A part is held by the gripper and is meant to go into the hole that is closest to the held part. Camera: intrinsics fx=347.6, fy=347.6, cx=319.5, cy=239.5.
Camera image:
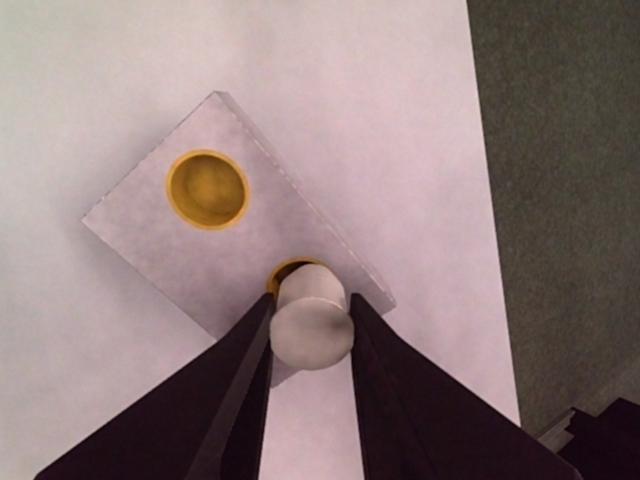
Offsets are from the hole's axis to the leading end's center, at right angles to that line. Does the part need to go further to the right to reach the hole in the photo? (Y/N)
N
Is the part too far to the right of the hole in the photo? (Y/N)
Y
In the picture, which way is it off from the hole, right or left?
right
